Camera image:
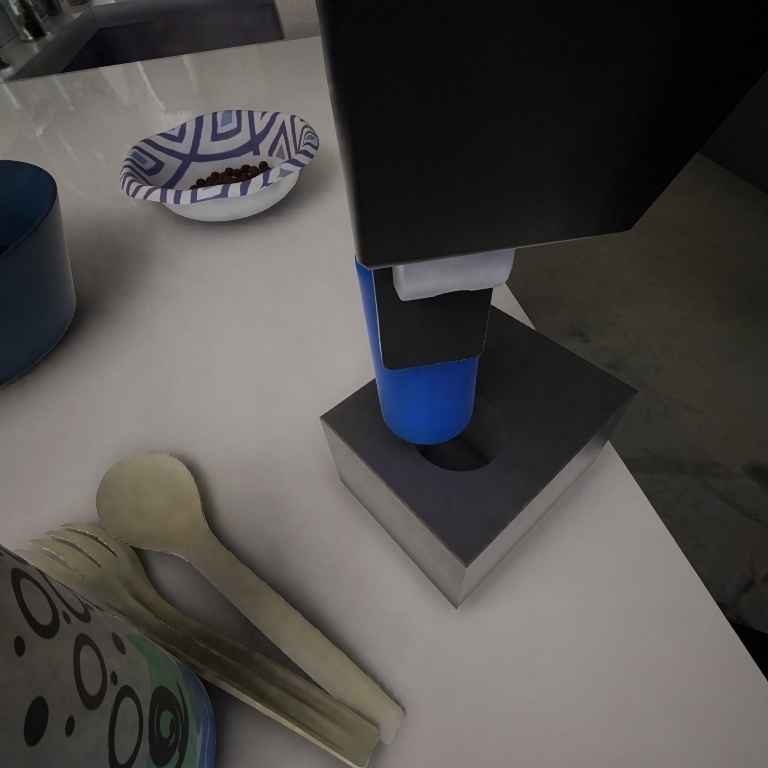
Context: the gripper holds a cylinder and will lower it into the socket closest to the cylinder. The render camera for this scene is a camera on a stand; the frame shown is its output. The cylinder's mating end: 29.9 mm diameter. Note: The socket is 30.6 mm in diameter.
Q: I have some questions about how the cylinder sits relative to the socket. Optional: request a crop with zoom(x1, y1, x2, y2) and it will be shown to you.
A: zoom(270, 270, 560, 560)
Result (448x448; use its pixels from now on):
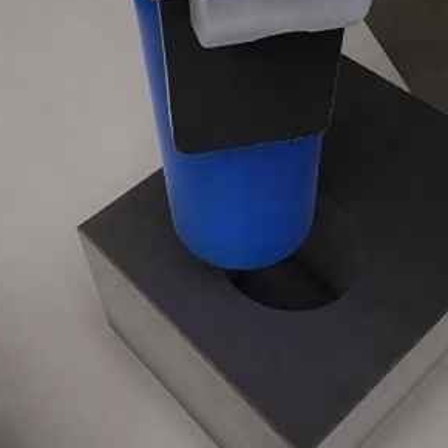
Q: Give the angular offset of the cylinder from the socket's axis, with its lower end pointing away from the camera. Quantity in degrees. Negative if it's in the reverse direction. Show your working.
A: Lower end at x=241, y=210
10 mm back along its center line: x=240, y=180
If it were straight, that would be at x=241, y=180
The difference has a component of 0.2 px closer to the camera
At about 3.9 px/mm, that's 0.2 / 3.9 = 0.1 mm
Its tail end leans asin(0.1 / 10) = 1° that way, so its lower end points farther from the camera
Answer: 1
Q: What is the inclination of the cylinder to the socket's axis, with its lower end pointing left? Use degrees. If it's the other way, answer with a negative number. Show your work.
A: Lower end at x=241, y=210
10 mm back along its center line: x=240, y=180
If it were straight, that would be at x=241, y=180
The difference has a component of 1.3 px left
At about 5.01 px/mm, that's 1.3 / 5.01 = 0.3 mm
Its tail end leans asin(0.3 / 10) = 2° that way, so its lower end points right
Answer: -2
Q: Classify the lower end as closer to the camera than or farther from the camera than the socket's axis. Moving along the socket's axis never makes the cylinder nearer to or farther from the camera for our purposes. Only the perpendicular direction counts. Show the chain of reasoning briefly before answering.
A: Lower end at x=241, y=210, socket at x=289, y=245
Gap along the axis ≈ 3.6 mm
Pushed straight in, it lands at x=241, y=220
Its miss has a component of 22.2 px farther from the camera
Scale that way ≈ 3.9 px/mm
Offset = 22.2 / 3.9 = 5.7 mm
Answer: Farther
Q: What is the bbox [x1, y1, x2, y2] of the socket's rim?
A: [216, 187, 364, 311]
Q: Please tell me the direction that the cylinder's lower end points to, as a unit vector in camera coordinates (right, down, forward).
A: [0.10, 0.63, 0.77]
